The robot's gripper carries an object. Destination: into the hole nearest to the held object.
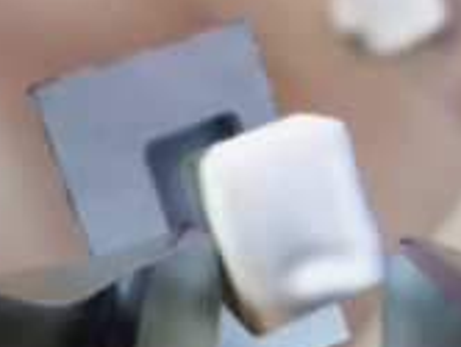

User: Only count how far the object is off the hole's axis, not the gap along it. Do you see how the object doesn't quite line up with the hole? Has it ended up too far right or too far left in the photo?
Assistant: It's ended up too far left.
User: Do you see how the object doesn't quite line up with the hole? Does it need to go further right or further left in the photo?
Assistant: It needs to go further right.
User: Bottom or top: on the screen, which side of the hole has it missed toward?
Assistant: top
